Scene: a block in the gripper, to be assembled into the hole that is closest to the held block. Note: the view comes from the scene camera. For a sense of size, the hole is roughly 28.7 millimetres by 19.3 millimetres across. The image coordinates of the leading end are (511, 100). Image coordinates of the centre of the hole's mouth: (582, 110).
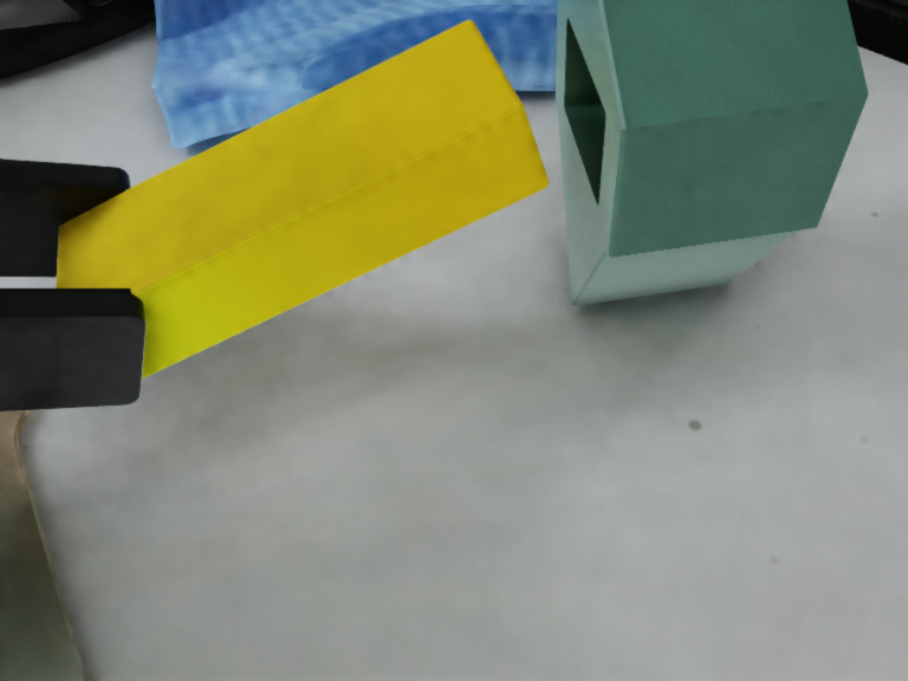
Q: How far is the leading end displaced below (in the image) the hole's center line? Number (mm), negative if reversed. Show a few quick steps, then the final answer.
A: Leading end at (511, 100), hole at (582, 110)
Gap along the axis ≈ 12.3 mm
Pushed straight in, it lands at (582, 90)
Its miss has a component of 20.0 px up in the image
Scale that way ≈ 6.05 px/mm
Offset = 20.0 / 6.05 = 3.3 mm
Answer: -3.3

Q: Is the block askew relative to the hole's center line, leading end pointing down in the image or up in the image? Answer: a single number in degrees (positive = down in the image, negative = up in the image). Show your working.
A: Leading end at (511, 100)
50 mm back along its center line: (252, 226)
If it were straight, that would be at (219, 142)
The difference has a component of 88.5 px down in the image
At about 5.95 px/mm, that's 88.5 / 5.95 = 14.9 mm
Its tail end leans asin(14.9 / 50) = 17° that way, so its leading end points up in the image
Answer: -17

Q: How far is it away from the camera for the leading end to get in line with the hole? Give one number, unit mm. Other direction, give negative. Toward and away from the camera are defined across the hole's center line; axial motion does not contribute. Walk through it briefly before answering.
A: Leading end at (511, 100), hole at (582, 110)
Gap along the axis ≈ 12.3 mm
Pushed straight in, it lands at (582, 90)
Its miss has a component of 1.9 px towards the camera
Scale that way ≈ 1.2 px/mm
Offset = 1.9 / 1.2 = 1.6 mm
Answer: +1.6

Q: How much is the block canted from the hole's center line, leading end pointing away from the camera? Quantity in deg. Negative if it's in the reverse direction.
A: -1
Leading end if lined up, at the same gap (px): (512, 120)
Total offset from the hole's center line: 3.7 mm
